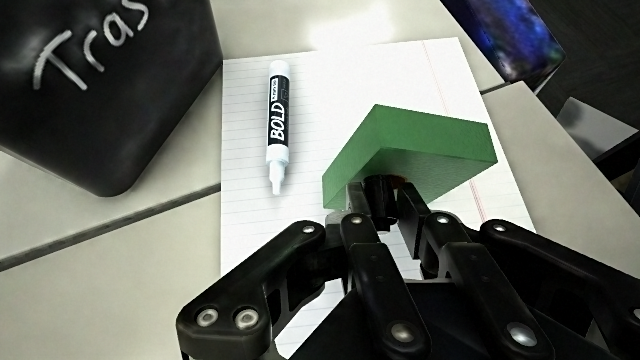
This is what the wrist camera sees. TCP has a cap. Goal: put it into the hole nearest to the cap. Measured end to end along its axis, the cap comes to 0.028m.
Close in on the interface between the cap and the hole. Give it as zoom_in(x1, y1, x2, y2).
zoom_in(300, 130, 430, 260)
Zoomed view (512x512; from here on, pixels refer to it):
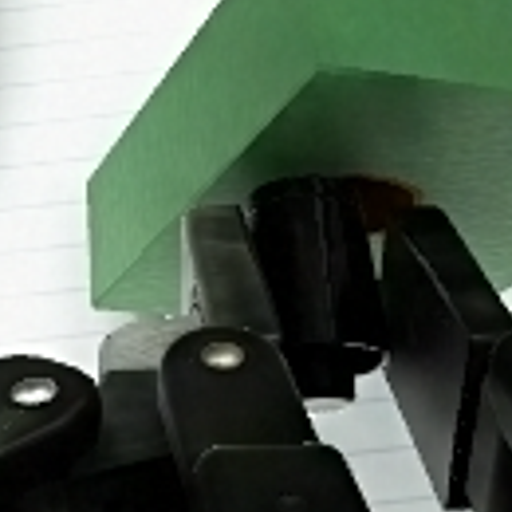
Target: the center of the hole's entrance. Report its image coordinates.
[334, 211]
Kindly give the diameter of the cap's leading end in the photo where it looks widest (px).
115 px
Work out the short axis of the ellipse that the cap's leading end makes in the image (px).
44 px
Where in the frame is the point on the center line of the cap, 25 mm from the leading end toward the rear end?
[318, 381]
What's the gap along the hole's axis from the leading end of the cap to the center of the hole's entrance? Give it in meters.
0.0021 m
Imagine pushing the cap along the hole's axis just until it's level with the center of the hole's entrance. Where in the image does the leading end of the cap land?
[300, 182]
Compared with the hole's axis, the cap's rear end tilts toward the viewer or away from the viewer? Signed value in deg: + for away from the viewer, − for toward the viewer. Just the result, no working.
0.8
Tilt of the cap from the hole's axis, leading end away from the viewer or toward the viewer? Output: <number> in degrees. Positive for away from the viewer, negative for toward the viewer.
-0.8
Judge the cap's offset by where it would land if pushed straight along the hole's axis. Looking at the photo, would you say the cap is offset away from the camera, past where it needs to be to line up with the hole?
No
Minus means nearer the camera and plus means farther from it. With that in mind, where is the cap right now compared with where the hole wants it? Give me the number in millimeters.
-11.2 mm
